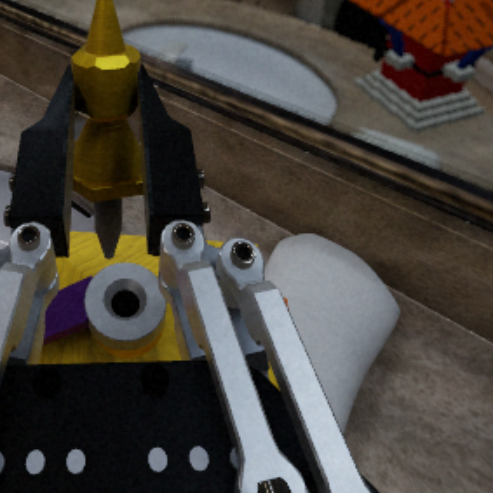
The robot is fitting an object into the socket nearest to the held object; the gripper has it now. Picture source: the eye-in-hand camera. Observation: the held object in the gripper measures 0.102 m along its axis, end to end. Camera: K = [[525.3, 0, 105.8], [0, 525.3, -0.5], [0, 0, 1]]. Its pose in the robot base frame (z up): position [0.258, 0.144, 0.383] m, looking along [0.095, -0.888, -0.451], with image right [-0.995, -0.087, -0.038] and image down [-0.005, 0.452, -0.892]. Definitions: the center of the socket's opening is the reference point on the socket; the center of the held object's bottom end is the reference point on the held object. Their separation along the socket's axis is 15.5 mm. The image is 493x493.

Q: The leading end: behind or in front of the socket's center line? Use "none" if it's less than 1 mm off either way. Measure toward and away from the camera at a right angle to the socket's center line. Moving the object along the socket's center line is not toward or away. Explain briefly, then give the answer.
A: Leading end at (109, 255), socket at (125, 298)
Gap along the axis ≈ 15.5 mm
Pushed straight in, it lands at (110, 283)
Its miss has a component of 16.3 px away from the viewer
Scale that way ≈ 2.55 px/mm
Offset = 16.3 / 2.55 = 6.4 mm
Answer: Behind
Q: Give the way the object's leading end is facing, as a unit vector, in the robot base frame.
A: [0.00, 0.23, -0.97]
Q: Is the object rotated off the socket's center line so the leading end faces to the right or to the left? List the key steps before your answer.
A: Leading end at (109, 255)
50 mm back along its center line: (106, 129)
If it were straight, that would be at (103, 150)
The difference has a component of 4.0 px to the right
At about 3.03 px/mm, that's 4.0 / 3.03 = 1.3 mm
Its upper end leans asin(1.3 / 50) = 1° that way, so its leading end points to the left
Answer: Left
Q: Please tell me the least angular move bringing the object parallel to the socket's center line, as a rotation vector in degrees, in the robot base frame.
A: [-13, 0, 0]
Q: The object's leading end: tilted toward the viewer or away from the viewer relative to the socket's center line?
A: Toward
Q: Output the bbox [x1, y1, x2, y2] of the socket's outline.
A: [105, 280, 145, 318]
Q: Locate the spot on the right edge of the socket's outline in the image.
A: (145, 297)
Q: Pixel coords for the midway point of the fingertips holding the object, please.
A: (105, 66)
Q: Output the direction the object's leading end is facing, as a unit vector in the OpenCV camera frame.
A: [0.02, 0.97, 0.23]
